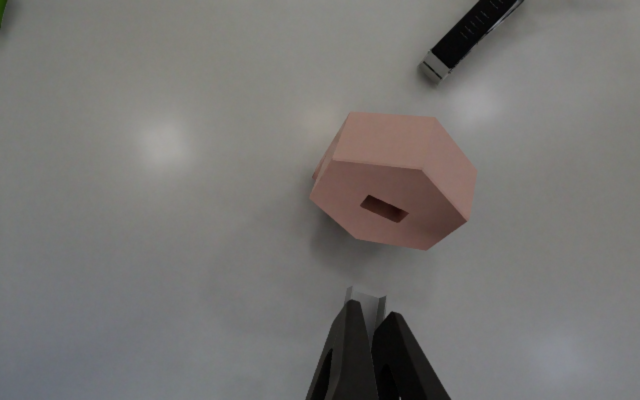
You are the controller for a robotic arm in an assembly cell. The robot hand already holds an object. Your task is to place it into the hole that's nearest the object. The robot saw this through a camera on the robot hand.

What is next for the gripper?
Swing the object's tail end 6° to the left and 7° nearer to the camera, pivoting on its leading end. Roll it 3° anticlockwise, as seen from its tail end. Shift the object 2.2 mm to the left and 5.0 mm nearer to the camera. Then push it straight in.
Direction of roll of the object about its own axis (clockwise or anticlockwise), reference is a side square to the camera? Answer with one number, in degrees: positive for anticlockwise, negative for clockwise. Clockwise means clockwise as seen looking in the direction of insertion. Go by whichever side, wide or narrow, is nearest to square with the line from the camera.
-21
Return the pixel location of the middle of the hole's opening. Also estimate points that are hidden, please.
[383, 209]
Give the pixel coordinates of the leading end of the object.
[366, 292]
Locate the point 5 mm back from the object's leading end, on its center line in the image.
[364, 307]
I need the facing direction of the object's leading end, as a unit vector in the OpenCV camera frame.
[0.20, -0.89, 0.42]
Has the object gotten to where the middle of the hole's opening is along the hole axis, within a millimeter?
No
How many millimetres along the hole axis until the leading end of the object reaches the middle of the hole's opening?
29.3 mm
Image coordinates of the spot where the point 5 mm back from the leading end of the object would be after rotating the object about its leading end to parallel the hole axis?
[362, 306]
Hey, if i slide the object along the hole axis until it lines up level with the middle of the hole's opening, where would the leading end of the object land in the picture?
[387, 218]
